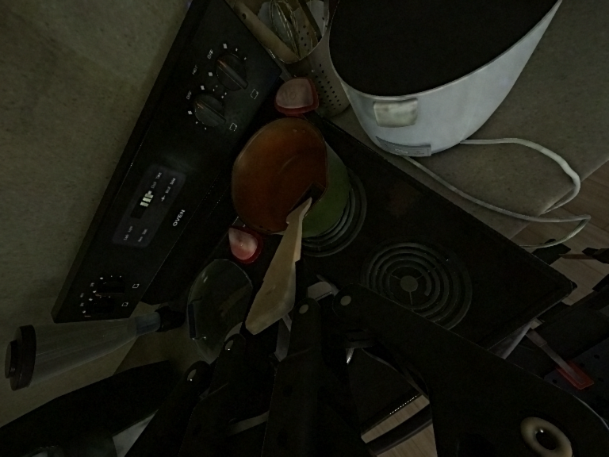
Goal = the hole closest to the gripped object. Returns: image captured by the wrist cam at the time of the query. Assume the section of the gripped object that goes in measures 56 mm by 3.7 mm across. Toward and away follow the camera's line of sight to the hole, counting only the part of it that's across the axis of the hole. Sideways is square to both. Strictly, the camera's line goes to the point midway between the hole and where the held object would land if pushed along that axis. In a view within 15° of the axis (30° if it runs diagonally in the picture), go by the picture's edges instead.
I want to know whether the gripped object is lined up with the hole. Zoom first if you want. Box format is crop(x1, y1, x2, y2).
crop(230, 160, 350, 280)
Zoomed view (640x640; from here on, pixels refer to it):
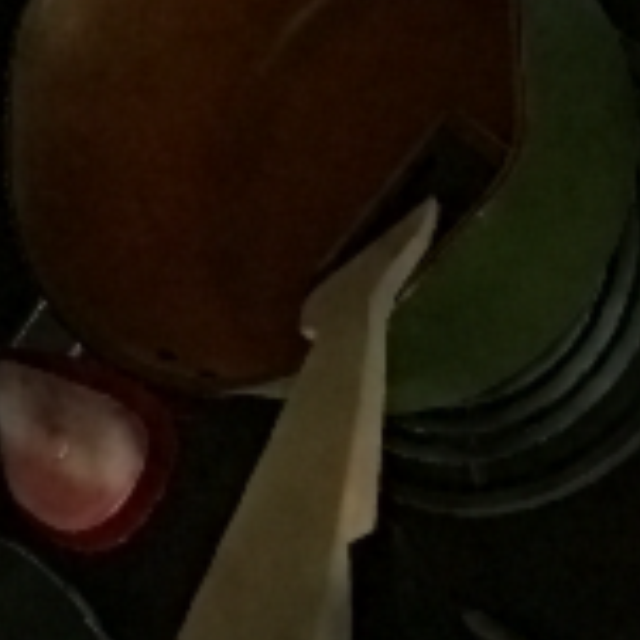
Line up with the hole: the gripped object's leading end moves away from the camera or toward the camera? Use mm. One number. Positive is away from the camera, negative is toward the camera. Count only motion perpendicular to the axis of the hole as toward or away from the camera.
-4.6
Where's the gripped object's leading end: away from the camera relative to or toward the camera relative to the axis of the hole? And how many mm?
4.6 mm away
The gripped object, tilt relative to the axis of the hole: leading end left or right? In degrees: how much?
1° left
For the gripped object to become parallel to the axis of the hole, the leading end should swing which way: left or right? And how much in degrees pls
1° right
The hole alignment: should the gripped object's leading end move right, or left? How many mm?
0.3 mm right
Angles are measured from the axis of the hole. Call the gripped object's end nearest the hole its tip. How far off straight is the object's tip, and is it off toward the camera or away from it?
10°, away from the camera
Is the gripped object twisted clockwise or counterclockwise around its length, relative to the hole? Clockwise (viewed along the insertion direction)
clockwise
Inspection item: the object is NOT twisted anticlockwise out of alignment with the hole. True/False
True
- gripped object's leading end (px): (374, 244)
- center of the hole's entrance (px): (386, 215)
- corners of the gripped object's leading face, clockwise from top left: (321, 282), (424, 200), (428, 205), (325, 287)
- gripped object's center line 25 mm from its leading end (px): (370, 257)
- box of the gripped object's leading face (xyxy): [321, 200, 428, 287]
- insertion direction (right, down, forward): [0.11, -0.43, 0.90]
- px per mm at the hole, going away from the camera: 2.6
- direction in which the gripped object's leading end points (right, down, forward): [0.03, -0.28, 0.96]
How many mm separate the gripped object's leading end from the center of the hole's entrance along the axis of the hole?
Hard to tell at this size: probably 5 to 46 mm. A closer look would help.
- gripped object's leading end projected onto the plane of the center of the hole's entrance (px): (381, 226)
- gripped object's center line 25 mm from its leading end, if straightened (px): (365, 268)
